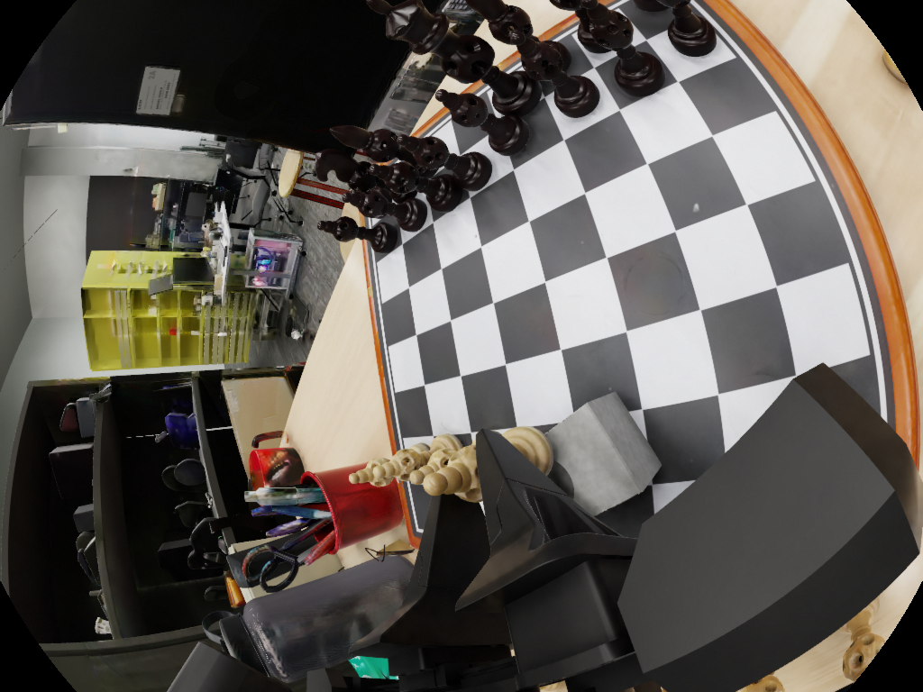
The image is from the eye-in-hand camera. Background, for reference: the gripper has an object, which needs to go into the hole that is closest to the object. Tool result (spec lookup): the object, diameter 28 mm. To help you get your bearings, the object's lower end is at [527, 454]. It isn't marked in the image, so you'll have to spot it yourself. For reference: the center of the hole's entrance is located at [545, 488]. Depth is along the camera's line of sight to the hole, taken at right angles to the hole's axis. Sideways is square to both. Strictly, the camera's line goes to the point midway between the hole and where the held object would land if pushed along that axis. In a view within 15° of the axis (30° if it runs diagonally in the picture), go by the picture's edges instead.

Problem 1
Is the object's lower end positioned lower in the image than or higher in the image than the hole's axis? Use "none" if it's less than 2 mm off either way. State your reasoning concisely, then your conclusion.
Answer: Leading end at [527, 454], hole at [545, 488]
Gap along the axis ≈ 3.7 mm
Pushed straight in, it lands at [532, 452]
Its miss has a component of 37.3 px up in the image
Scale that way ≈ 2.05 px/mm
Offset = 37.3 / 2.05 = 18.2 mm
Final answer: higher

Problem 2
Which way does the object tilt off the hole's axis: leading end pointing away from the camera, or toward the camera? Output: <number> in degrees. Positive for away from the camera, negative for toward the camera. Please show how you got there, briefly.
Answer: Leading end at [527, 454]
50 mm back along its center line: [462, 478]
If it were straight, that would be at [451, 487]
The difference has a component of 12.5 px toward the camera
At about 1.81 px/mm, that's 12.5 / 1.81 = 6.9 mm
Its rear end leans asin(6.9 / 50) = 8° that way, so its leading end points away from the camera
Final answer: 8

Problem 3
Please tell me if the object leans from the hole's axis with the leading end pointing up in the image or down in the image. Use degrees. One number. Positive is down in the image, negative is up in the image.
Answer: 1

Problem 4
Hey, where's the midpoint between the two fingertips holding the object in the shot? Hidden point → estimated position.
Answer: [469, 456]

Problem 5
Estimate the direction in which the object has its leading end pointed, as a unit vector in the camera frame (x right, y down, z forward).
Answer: [0.62, 0.08, 0.78]

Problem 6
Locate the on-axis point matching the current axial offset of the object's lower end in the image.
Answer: [541, 490]

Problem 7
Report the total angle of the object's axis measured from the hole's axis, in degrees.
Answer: 8 degrees
